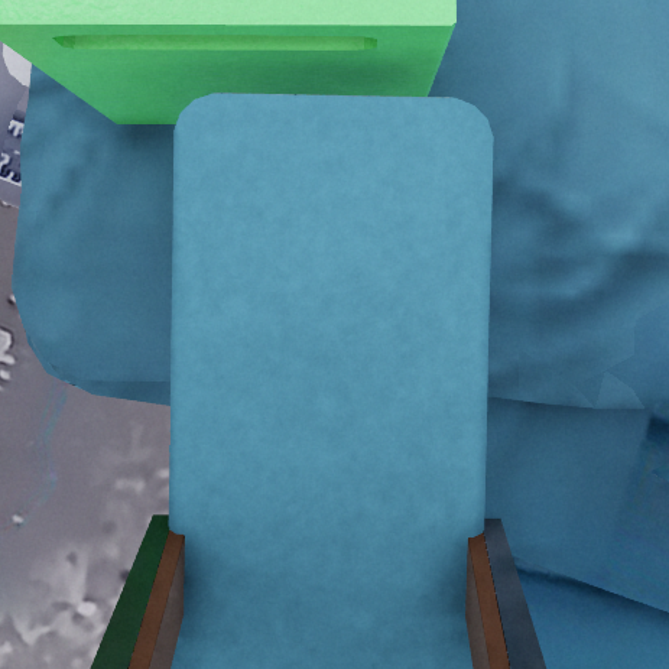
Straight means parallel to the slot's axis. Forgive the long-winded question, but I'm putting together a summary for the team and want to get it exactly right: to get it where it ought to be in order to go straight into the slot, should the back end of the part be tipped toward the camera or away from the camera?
Toward
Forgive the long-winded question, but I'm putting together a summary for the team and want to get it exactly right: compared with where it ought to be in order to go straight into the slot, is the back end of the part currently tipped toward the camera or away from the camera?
Away
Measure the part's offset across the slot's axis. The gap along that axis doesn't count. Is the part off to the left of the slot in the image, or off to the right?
It's off to the right.
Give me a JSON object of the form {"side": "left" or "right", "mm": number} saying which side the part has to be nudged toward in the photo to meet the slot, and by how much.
{"side": "left", "mm": 21.8}
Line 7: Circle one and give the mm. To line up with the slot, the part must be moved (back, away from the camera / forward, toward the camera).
Back, away from the camera, 3.5 mm
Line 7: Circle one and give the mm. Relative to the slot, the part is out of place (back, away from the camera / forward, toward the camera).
Forward, toward the camera, 3.5 mm
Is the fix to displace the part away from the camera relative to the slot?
Yes
